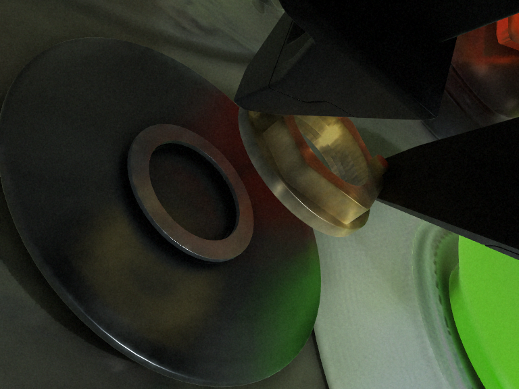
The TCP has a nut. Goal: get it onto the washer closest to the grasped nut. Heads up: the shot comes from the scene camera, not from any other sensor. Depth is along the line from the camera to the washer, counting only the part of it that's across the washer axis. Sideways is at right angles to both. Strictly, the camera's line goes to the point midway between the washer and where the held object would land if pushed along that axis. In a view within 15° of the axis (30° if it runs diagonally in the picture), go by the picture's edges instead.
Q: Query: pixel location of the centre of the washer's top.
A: (197, 188)

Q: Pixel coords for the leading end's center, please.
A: (302, 163)

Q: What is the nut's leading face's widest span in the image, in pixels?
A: 172 px

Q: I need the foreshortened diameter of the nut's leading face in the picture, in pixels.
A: 74 px

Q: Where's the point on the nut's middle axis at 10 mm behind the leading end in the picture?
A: (329, 142)

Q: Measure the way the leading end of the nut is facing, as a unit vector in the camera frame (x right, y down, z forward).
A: [-0.67, 0.54, 0.51]

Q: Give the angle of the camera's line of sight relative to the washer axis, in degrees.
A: 53°

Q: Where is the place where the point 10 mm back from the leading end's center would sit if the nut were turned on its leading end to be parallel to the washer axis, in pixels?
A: (329, 143)

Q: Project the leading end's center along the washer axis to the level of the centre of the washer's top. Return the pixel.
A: (230, 215)

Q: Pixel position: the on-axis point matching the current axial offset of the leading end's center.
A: (267, 133)

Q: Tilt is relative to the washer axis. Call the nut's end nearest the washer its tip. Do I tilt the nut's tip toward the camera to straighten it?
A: No.

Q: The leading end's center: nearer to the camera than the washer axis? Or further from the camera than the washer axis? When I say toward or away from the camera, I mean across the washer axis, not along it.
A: further

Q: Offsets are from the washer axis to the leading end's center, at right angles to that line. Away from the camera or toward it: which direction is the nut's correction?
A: Toward the camera.
